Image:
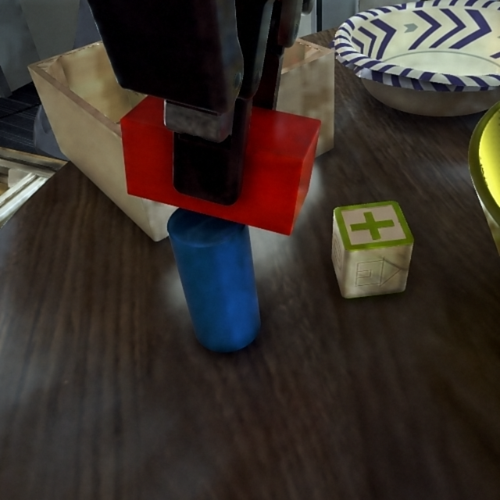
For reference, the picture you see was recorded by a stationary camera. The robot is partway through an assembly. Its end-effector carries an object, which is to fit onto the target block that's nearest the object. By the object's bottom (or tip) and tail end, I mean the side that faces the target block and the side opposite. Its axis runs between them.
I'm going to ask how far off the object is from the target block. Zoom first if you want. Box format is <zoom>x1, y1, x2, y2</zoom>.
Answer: <zoom>90, 60, 350, 320</zoom>
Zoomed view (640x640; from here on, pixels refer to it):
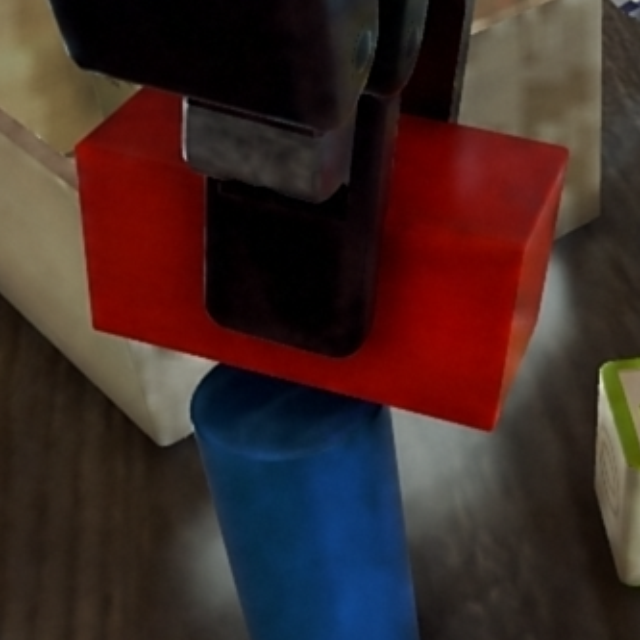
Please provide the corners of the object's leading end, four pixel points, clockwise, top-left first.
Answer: (175, 234), (537, 323), (492, 435), (89, 331)
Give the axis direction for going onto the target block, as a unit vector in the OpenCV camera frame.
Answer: [0.09, 0.74, 0.67]
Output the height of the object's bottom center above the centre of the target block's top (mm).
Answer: 6.7
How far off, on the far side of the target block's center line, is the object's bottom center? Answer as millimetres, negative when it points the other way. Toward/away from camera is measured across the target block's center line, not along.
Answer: 6.0
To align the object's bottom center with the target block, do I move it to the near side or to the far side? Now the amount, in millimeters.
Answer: 6.0 mm to the near side
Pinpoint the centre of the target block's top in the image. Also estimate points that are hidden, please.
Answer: (287, 393)
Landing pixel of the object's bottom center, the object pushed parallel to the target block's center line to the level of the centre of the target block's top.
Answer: (326, 362)
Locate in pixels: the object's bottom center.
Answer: (320, 326)
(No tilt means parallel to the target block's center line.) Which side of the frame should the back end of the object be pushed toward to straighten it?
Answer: Left
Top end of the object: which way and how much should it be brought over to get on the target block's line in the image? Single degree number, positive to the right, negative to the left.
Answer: -10.3°
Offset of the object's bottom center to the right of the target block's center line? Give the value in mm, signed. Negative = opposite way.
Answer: 6.5
